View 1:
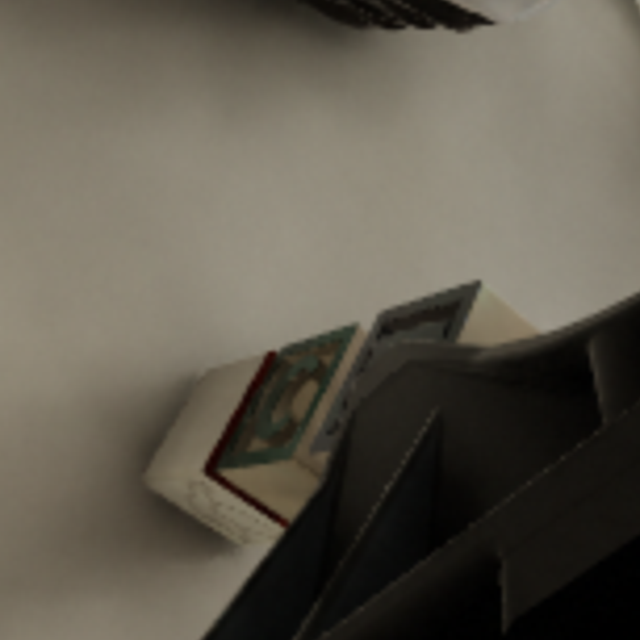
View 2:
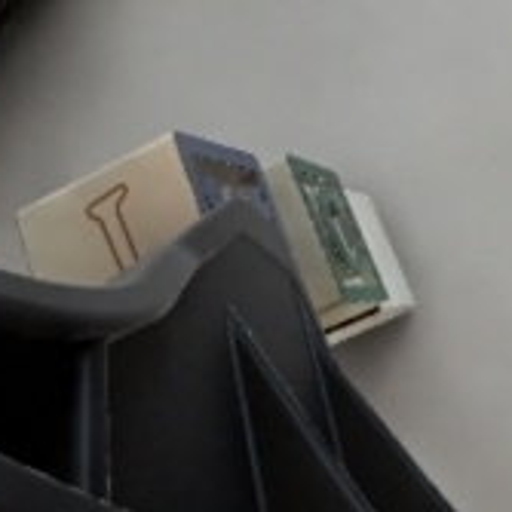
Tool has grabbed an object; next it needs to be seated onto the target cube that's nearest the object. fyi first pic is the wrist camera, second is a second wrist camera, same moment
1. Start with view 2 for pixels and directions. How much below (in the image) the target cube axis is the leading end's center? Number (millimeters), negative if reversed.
2

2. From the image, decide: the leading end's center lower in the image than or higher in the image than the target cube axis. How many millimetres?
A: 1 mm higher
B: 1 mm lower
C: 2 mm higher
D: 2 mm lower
D

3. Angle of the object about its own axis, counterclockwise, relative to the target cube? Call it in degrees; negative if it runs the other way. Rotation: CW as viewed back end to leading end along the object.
-1

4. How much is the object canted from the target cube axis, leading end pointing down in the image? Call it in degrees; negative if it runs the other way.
-1

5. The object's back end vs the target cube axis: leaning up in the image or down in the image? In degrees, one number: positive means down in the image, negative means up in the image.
1

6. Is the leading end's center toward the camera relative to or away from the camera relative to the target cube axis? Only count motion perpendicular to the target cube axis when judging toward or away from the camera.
Away
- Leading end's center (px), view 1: [406, 426]
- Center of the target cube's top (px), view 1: [384, 431]
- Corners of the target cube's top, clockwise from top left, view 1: [359, 321], [466, 407], [411, 545], [288, 459]
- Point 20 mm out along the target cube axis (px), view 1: [450, 420]
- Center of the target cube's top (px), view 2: [242, 259]
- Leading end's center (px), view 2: [210, 269]
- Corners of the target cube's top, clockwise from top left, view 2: [148, 219], [285, 150], [347, 302], [198, 365]
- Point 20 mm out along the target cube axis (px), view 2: [192, 255]
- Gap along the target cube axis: 10 mm
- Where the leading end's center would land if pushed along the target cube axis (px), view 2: [235, 270]
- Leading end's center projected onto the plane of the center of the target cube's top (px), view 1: [374, 431]

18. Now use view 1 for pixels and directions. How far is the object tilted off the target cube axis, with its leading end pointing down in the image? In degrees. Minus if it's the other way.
1

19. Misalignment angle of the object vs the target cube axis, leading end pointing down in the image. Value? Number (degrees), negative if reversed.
1

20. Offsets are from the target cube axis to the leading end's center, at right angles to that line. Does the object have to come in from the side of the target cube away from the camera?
No

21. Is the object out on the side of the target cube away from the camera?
No
